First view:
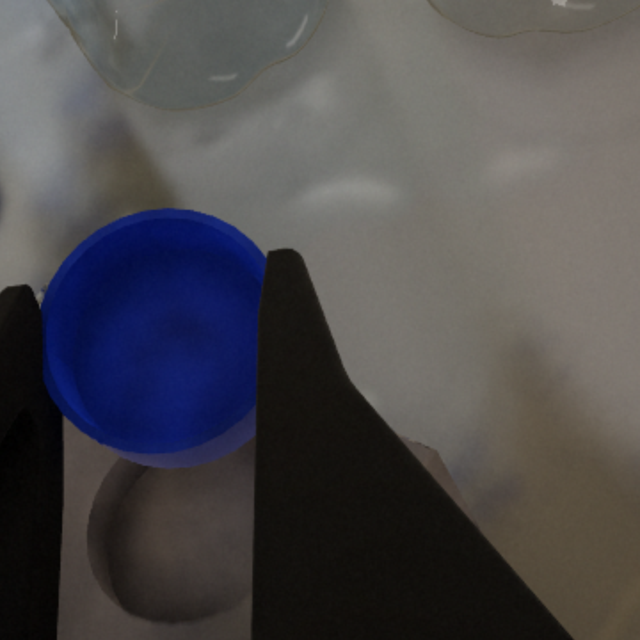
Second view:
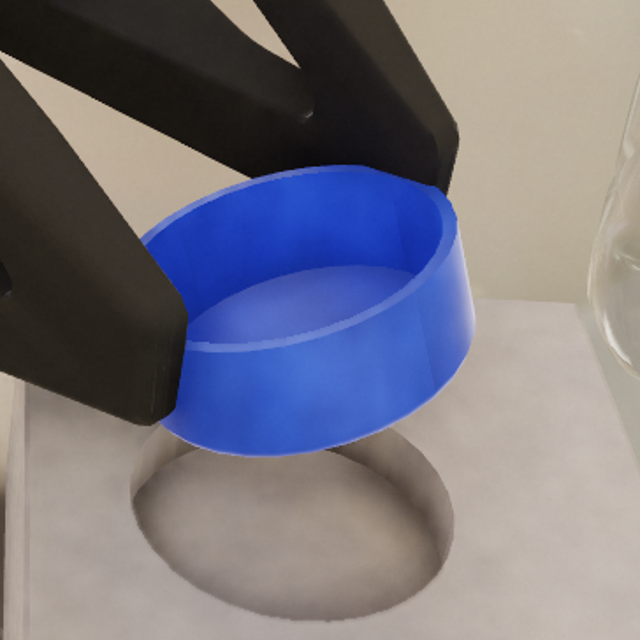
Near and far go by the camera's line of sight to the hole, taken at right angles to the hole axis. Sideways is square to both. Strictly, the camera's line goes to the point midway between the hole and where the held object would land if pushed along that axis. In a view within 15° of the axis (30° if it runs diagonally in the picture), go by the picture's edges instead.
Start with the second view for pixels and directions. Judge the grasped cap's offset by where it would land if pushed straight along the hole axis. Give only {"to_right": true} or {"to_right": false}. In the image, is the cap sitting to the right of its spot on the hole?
{"to_right": false}
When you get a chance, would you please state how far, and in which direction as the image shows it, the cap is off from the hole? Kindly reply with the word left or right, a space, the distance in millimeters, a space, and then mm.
left 0.9 mm
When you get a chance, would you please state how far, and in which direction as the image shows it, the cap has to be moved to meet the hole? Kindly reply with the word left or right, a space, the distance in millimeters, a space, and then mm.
right 0.9 mm
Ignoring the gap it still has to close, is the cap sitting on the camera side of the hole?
Yes
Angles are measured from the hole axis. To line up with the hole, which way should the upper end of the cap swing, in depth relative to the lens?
Toward the lens
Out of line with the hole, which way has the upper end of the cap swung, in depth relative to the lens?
Away from the lens
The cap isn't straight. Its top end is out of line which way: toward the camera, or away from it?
away
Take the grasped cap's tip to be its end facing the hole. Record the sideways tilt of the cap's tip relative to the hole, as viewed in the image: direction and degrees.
Right, 22°
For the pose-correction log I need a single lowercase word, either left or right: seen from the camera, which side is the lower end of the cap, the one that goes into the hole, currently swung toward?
right
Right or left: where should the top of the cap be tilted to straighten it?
right
